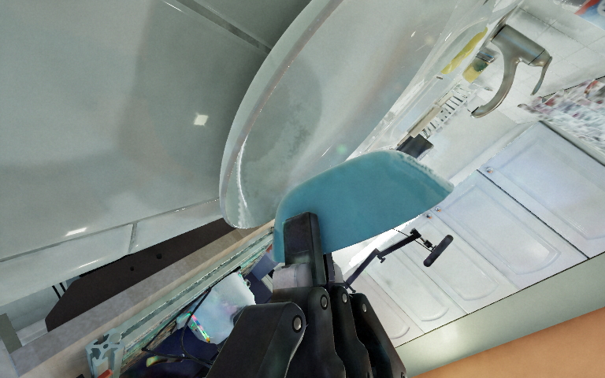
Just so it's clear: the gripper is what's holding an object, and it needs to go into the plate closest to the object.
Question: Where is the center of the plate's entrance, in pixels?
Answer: [342, 131]
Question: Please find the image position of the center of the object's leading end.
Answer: [332, 170]
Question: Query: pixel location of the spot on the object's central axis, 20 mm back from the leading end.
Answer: [342, 192]
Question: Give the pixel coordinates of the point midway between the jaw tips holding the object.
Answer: [304, 217]
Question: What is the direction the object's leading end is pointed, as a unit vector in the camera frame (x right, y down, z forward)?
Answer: [-0.40, -0.91, 0.07]
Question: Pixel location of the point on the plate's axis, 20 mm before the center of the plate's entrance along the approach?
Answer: [361, 148]
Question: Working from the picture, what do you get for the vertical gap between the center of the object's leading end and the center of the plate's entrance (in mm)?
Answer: 13.8
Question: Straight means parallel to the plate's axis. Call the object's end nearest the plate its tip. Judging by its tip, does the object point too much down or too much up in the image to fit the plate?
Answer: up
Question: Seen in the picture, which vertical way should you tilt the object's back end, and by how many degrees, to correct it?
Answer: Up, 22.2°
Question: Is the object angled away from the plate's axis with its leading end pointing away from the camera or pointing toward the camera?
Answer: toward
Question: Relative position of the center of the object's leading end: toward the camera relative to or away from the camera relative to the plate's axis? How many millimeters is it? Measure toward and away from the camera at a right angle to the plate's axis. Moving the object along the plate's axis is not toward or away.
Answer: Unclear from this view: somewhere between 4.0 mm away and 17.0 mm away. A closer look or another angle would help.
